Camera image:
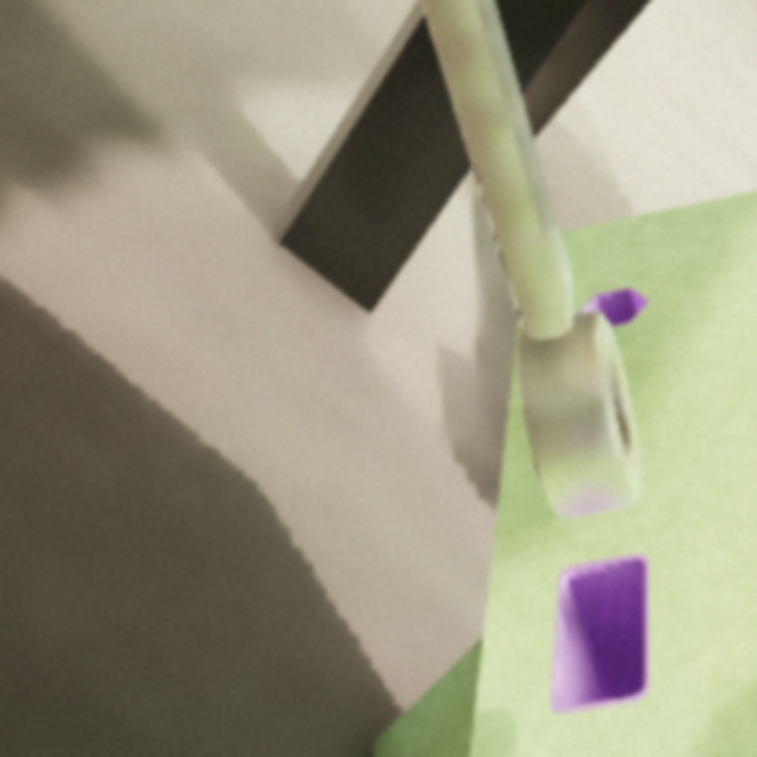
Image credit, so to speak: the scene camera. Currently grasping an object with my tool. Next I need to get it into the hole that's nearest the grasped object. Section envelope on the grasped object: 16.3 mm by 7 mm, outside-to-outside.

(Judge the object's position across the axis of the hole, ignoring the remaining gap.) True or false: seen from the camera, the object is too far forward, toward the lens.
False
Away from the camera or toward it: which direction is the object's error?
Away from the camera.
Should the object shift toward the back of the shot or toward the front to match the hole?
Toward the front
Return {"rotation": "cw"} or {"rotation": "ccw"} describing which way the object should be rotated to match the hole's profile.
{"rotation": "cw"}
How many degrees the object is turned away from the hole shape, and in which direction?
2° counterclockwise
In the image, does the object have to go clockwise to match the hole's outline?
Yes.
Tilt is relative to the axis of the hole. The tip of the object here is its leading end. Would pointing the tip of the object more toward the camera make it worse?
No
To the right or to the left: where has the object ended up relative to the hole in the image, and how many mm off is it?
To the right, 3.9 mm
